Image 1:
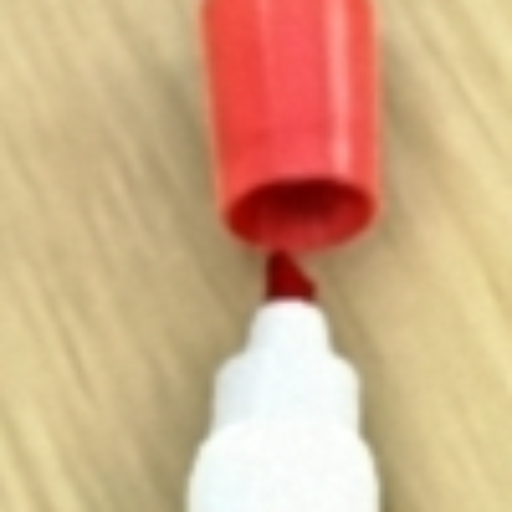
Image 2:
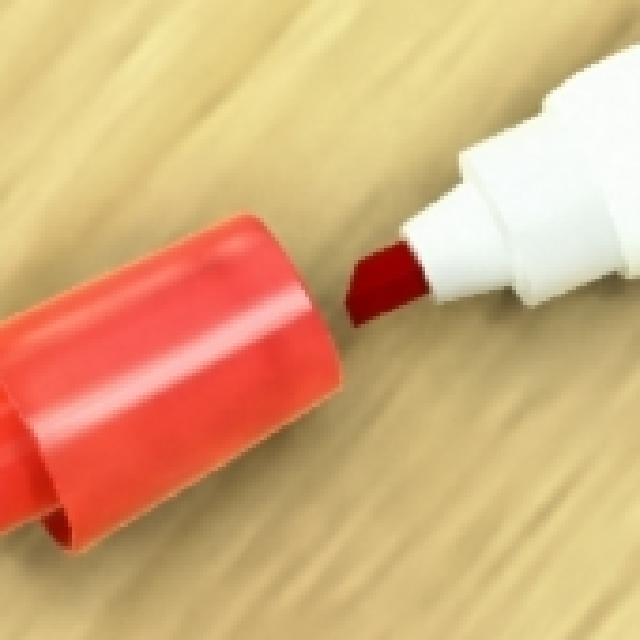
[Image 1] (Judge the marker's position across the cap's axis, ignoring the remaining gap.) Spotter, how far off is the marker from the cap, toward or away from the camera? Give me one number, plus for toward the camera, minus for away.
-2.2 mm
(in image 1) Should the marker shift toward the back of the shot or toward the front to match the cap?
Toward the front
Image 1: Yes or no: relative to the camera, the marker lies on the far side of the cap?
Yes
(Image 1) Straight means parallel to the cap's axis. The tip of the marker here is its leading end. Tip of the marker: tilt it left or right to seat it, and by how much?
Left by 5°
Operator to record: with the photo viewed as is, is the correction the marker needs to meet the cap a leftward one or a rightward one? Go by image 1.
Rightward
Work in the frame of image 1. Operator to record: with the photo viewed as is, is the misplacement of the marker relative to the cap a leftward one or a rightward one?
Leftward
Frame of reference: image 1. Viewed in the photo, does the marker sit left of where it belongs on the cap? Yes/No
Yes
